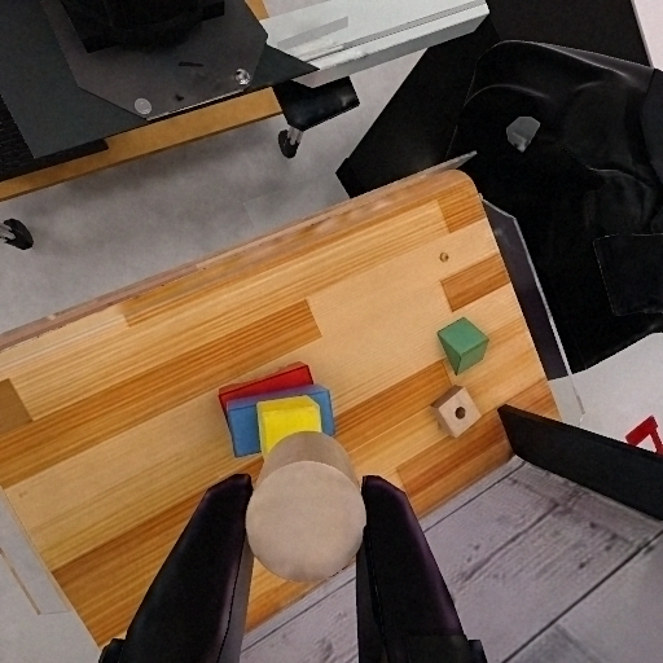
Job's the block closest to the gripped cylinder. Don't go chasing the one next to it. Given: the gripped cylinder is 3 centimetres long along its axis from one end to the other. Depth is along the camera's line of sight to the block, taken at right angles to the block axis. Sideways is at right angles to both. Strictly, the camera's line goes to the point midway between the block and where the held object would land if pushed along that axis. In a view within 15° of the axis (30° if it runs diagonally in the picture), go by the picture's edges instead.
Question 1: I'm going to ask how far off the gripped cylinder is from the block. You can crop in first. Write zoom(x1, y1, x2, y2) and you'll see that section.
zoom(190, 340, 410, 560)
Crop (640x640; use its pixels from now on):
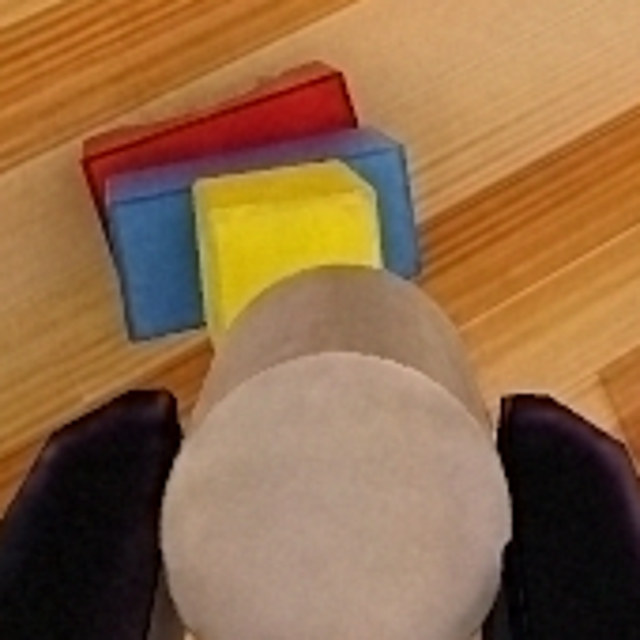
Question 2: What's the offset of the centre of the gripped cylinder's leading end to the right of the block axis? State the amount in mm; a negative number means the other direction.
-2.8
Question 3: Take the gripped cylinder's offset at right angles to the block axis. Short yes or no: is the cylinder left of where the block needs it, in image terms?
Yes
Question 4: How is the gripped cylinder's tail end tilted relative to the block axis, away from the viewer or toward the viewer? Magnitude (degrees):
8 degrees toward
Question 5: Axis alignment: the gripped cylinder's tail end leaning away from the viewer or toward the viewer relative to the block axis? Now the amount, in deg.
8 degrees toward
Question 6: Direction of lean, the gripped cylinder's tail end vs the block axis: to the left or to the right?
left
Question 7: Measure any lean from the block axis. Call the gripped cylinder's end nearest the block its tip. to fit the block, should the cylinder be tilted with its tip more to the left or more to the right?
left
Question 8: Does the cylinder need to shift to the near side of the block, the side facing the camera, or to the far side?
far
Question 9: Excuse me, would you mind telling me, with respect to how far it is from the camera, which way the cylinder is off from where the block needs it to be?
Too near the camera
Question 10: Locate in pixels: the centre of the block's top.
(300, 282)
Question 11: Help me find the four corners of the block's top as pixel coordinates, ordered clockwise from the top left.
(205, 213), (376, 187), (391, 347), (221, 380)
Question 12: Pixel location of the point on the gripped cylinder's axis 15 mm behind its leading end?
(339, 453)
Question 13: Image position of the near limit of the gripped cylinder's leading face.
(276, 279)
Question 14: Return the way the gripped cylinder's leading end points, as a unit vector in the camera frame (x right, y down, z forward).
[-0.05, 0.02, 1.00]
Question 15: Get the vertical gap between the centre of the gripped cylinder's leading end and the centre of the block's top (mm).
74.7
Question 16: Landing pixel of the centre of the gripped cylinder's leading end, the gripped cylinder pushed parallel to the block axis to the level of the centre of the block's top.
(250, 230)
